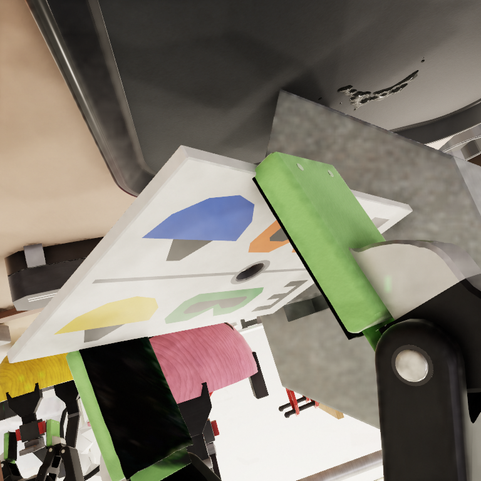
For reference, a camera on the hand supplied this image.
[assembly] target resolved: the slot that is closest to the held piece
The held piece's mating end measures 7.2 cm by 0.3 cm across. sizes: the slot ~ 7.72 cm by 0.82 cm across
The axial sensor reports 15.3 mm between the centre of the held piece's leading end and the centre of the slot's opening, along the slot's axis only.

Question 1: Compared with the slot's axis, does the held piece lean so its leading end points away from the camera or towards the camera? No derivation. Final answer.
Away
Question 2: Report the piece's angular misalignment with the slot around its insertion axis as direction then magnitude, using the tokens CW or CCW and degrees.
CCW 13
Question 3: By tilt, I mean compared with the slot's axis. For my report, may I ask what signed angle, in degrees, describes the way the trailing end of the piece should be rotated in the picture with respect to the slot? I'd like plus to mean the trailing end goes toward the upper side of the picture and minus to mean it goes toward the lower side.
-2°
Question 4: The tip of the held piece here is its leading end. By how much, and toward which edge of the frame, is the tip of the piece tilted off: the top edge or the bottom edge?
2° toward the bottom edge
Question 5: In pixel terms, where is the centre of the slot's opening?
[354, 288]
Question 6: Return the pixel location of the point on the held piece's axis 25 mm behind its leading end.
[300, 265]
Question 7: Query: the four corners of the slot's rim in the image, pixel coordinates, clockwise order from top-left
[282, 305], [440, 244], [449, 266], [288, 322]
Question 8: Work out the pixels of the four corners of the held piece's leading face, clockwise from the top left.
[270, 307], [407, 204], [412, 211], [273, 313]
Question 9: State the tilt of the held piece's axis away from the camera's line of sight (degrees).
27
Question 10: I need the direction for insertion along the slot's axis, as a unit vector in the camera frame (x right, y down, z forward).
[0.67, -0.03, 0.74]
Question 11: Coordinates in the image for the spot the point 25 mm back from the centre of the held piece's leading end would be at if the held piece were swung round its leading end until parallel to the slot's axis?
[297, 269]
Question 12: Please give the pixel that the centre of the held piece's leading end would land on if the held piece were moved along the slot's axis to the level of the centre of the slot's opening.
[352, 261]
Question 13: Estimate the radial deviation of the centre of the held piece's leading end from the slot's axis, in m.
0.0111
